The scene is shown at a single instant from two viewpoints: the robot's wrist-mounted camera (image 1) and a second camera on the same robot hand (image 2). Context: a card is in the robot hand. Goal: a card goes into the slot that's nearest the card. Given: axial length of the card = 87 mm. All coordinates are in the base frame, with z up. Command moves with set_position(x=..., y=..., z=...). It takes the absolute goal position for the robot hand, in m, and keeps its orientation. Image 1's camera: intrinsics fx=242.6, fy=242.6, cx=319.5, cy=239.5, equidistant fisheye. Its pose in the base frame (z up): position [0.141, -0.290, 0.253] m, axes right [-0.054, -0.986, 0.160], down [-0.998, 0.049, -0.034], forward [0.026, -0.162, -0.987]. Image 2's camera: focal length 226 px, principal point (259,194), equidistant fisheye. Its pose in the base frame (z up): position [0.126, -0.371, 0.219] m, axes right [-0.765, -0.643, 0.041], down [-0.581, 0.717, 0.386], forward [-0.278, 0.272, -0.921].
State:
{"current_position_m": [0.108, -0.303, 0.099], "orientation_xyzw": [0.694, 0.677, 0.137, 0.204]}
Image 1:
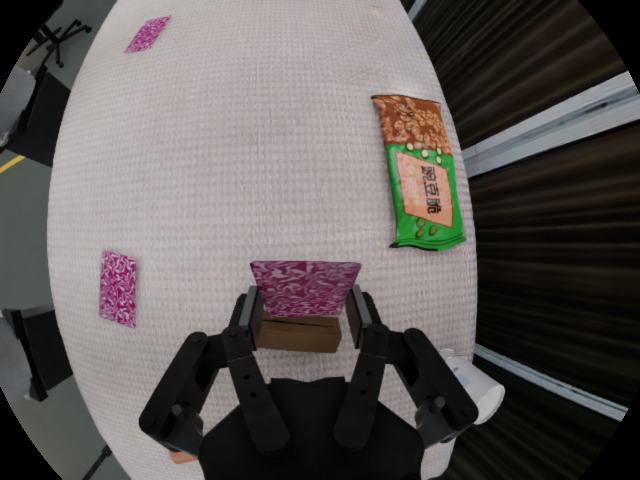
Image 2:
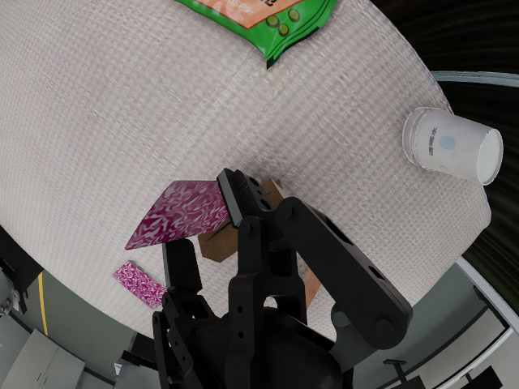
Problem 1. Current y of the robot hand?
-0.303

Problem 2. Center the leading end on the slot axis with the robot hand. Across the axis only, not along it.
set_position(x=0.110, y=-0.295, z=0.098)
